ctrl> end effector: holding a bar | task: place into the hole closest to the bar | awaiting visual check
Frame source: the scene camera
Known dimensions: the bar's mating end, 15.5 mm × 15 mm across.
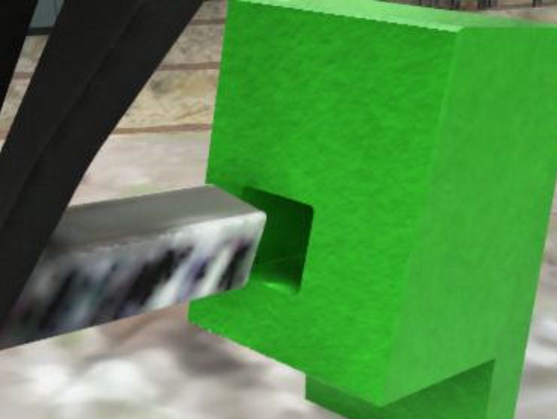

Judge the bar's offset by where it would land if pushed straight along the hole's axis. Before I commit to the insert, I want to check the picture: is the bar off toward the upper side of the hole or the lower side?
It's off toward the upper side in the picture.

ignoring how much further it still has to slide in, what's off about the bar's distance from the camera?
it's too far

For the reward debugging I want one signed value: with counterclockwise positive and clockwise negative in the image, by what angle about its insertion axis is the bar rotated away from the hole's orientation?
-9°

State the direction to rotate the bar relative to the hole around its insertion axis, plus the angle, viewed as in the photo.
counterclockwise, 9°

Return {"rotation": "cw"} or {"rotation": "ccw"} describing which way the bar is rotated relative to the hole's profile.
{"rotation": "cw"}
